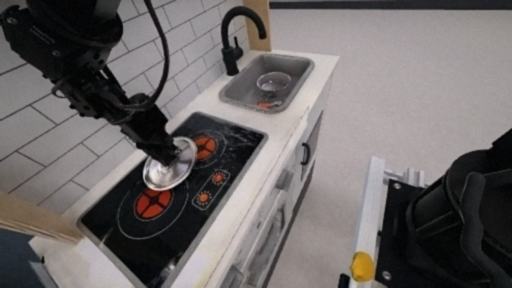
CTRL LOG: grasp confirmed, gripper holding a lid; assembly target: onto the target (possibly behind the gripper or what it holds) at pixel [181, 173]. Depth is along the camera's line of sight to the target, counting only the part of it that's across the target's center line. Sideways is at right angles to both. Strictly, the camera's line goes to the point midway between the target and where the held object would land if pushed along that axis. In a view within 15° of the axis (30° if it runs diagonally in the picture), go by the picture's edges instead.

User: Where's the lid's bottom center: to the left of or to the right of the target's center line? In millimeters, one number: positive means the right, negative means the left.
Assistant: -1.2

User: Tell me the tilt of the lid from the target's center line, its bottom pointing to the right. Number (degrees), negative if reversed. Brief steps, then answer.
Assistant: Bottom at (171, 162)
10 mm back along its center line: (167, 159)
If it were straight, that would be at (168, 158)
The difference has a component of 1.1 px to the left
At about 0.66 px/mm, that's 1.1 / 0.66 = 1.7 mm
Its back end leans asin(1.7 / 10) = 10° that way, so its bottom points to the right
Final answer: 10

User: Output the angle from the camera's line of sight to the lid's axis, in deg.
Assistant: 47°

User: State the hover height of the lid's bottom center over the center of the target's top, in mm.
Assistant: 14.9 mm

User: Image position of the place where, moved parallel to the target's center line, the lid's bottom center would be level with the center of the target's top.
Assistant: (175, 166)
